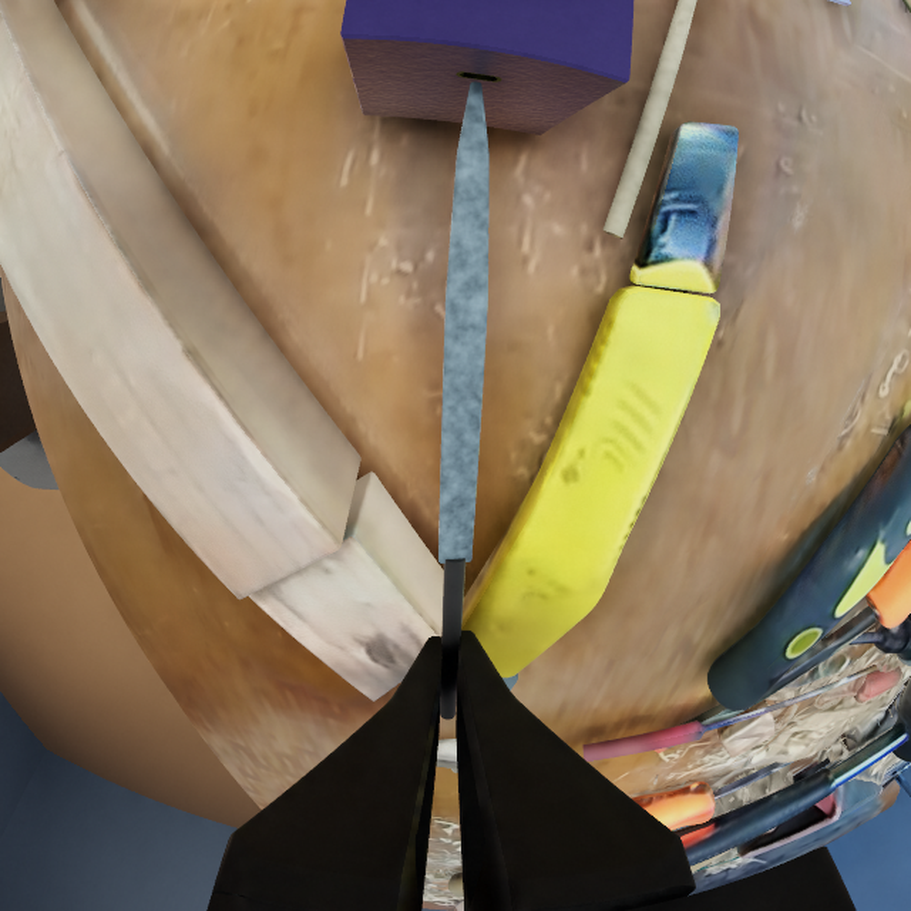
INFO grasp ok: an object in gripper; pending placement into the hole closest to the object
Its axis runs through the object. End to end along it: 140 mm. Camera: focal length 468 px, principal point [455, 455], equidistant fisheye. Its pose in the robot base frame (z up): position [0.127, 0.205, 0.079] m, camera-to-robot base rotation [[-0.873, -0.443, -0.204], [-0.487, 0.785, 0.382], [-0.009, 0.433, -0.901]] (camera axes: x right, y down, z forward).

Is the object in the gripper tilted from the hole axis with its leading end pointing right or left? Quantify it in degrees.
3.6° left
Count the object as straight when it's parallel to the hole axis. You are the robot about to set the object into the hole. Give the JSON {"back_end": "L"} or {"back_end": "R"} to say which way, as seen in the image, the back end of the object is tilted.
{"back_end": "R"}
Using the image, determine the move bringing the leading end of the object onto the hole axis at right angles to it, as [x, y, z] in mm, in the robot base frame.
[-0.3, -0.1, 0.4]
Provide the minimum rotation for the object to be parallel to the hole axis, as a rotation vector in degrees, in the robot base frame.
[0, 0, -4]
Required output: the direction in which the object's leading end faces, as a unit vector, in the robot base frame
[0.46, -0.89, -0.01]
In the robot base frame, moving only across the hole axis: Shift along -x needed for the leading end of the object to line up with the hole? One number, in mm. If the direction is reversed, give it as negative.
0
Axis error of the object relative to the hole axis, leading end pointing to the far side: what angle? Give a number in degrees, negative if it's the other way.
0.5
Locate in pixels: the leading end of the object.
[475, 83]
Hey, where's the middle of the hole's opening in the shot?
[478, 76]
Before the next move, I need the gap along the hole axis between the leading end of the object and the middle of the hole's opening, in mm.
1
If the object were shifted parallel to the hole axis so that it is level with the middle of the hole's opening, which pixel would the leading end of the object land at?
[476, 77]
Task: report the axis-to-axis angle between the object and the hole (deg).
3.6
